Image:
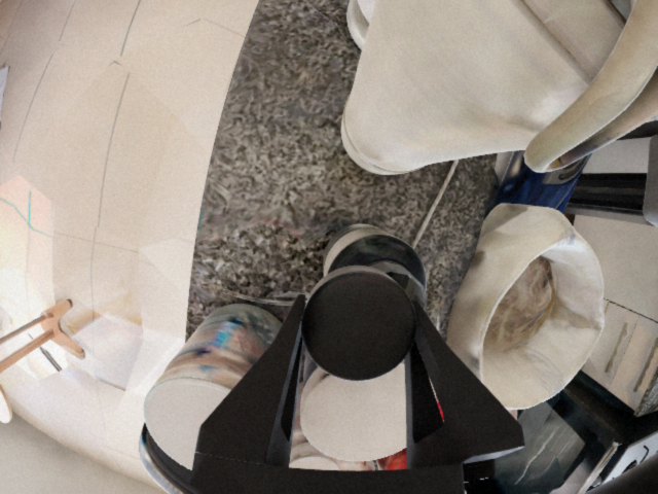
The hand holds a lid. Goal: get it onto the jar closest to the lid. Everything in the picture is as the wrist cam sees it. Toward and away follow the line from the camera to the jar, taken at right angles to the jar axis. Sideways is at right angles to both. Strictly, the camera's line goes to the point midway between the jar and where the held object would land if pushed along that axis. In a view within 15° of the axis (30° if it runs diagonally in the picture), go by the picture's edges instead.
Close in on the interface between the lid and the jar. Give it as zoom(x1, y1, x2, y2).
zoom(220, 190, 500, 470)
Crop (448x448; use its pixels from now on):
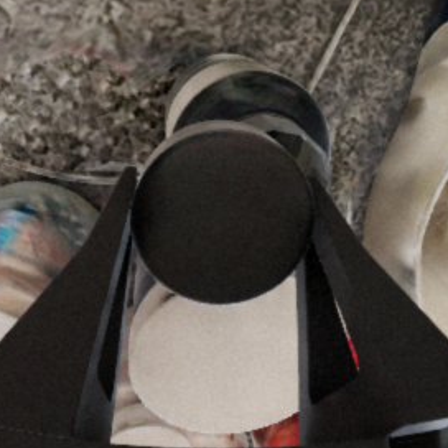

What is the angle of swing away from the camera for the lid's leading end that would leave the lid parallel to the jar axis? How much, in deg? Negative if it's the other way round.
-6

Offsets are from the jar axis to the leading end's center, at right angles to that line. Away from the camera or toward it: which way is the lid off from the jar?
toward

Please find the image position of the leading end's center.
[218, 201]

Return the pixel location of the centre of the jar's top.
[272, 187]

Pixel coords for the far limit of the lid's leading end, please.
[252, 267]

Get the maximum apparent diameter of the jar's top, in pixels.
124

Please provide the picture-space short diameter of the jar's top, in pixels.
111

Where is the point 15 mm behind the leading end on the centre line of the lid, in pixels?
[223, 217]

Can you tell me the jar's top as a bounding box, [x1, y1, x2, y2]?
[209, 126, 331, 243]

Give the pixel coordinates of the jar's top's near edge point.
[246, 133]

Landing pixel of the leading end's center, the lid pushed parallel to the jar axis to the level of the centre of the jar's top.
[211, 179]
